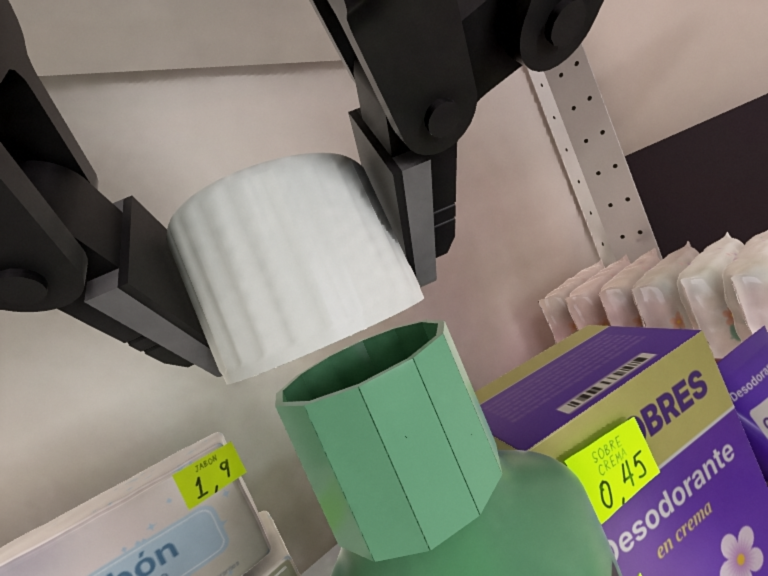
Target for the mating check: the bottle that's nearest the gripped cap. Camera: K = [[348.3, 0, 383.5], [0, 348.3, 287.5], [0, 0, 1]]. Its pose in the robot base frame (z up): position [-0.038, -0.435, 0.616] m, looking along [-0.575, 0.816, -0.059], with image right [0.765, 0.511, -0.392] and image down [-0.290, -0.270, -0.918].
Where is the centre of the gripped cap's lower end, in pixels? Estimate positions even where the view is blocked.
[330, 338]
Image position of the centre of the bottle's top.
[360, 357]
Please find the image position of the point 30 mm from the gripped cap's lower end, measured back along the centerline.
[275, 210]
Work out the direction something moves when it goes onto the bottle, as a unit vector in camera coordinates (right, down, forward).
[0.39, 0.92, 0.06]
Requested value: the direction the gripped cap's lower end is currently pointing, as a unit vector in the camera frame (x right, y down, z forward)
[0.40, 0.92, -0.02]
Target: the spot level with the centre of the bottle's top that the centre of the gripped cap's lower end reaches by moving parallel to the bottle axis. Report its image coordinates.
[341, 362]
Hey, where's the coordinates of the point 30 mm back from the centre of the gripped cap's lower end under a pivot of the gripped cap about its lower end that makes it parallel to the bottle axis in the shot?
[273, 207]
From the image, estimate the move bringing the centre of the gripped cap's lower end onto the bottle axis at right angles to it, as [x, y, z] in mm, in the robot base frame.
[5.4, 0.4, 0.0]
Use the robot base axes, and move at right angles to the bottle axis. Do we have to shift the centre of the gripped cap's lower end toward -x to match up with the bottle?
No
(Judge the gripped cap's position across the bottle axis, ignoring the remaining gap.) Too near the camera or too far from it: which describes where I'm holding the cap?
Too far from it.
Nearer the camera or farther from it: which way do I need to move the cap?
Nearer the camera.
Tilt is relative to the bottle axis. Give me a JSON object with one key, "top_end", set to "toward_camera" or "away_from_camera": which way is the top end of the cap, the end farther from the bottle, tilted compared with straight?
{"top_end": "away_from_camera"}
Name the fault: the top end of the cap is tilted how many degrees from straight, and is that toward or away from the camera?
5 degrees away from the camera
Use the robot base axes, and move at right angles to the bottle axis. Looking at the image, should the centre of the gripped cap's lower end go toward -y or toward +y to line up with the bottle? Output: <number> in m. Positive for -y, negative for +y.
-0.0004
